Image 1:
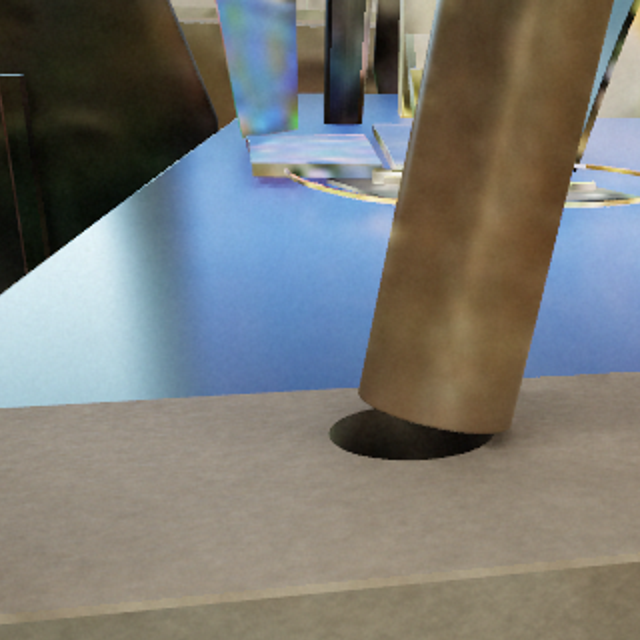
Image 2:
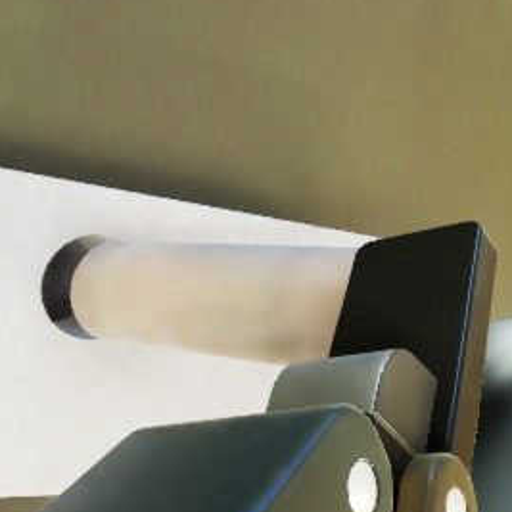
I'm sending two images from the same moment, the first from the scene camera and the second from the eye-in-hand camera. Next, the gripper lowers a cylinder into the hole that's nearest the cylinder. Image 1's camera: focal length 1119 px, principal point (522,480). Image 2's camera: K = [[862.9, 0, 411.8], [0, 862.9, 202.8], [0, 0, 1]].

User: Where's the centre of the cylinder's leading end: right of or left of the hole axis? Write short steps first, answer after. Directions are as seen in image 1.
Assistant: Leading end at (434,409), hole at (412,430)
Gap along the axis ≈ 3.0 mm
Pushed straight in, it lands at (435,429)
Its miss has a component of 23.2 px right
Scale that way ≈ 7.09 px/mm
Offset = 23.2 / 7.09 = 3.3 mm
=> Right
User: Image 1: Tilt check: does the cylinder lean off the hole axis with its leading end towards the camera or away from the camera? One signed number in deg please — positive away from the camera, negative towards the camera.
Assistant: -5
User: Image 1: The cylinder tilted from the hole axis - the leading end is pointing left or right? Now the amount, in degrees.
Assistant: Left, 13 degrees
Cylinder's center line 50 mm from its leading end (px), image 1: (516,39)
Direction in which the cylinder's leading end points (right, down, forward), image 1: [-0.23, 0.93, 0.27]
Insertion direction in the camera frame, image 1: [-0.02, 0.93, 0.38]
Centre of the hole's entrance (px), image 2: (95,286)
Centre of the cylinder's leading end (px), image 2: (115,290)
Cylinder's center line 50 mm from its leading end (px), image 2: (276,304)
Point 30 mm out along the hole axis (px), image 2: (150,298)
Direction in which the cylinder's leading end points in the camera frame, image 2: [-0.80, 0.01, 0.59]
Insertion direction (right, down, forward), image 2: [-0.64, 0.00, 0.77]
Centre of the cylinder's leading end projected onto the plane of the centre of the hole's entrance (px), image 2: (110,289)
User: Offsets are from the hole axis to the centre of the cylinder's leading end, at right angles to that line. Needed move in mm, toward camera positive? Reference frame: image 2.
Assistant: 3.3 mm
